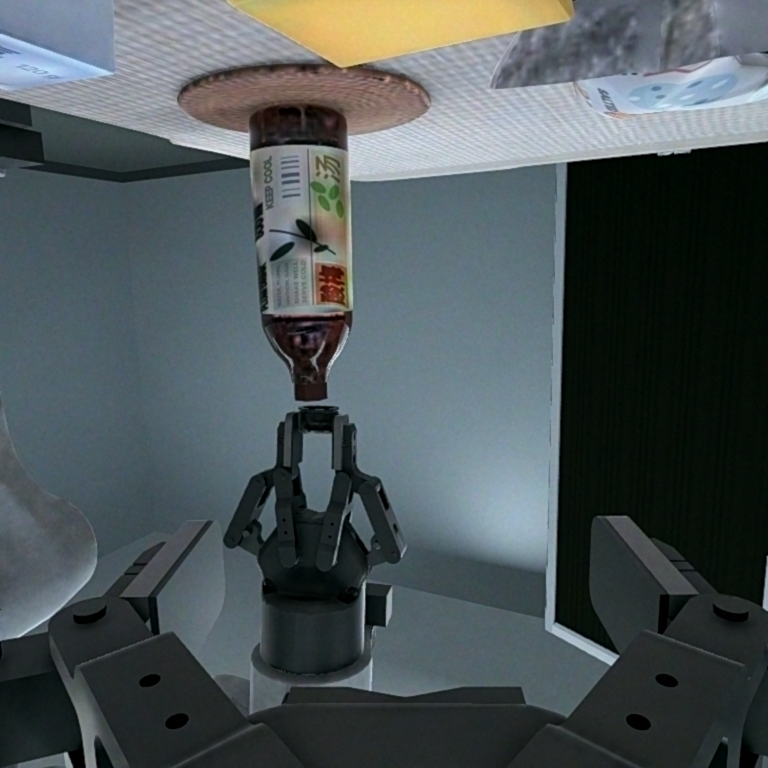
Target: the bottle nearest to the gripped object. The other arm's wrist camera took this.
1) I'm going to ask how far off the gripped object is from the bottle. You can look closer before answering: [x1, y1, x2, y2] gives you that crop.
[260, 340, 360, 440]
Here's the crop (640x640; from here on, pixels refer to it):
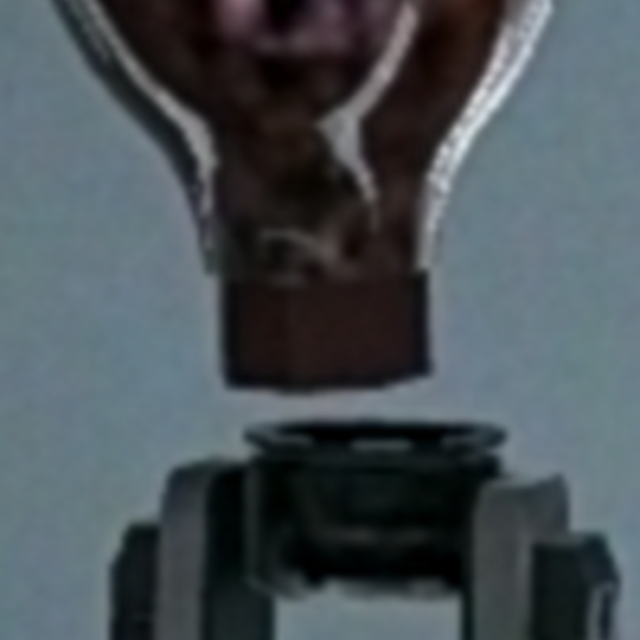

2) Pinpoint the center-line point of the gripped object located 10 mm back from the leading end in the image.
(374, 518)

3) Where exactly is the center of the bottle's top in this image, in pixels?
(326, 374)

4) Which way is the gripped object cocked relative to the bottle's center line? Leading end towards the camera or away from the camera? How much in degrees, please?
6 degrees away

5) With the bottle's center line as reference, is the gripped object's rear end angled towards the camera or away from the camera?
towards

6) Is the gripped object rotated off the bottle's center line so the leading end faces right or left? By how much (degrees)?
3 degrees right

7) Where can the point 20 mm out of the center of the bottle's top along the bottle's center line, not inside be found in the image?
(334, 552)

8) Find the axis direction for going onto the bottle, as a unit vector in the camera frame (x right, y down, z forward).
[-0.02, -0.98, -0.18]

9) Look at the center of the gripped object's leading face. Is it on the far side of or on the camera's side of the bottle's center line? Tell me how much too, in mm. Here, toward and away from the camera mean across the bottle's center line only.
Can't tell exactly from this view: probably between 7.0 mm to the far side and 23.0 mm to the far side. A closer look or another angle would help.

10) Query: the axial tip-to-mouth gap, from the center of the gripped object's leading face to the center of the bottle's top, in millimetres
9.4

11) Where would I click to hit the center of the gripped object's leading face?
(375, 430)

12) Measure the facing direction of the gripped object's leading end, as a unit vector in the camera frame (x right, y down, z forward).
[0.02, -1.00, -0.07]

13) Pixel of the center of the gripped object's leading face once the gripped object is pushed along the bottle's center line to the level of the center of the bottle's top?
(371, 348)

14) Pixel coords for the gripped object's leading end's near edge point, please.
(377, 445)

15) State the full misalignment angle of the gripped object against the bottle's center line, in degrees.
7
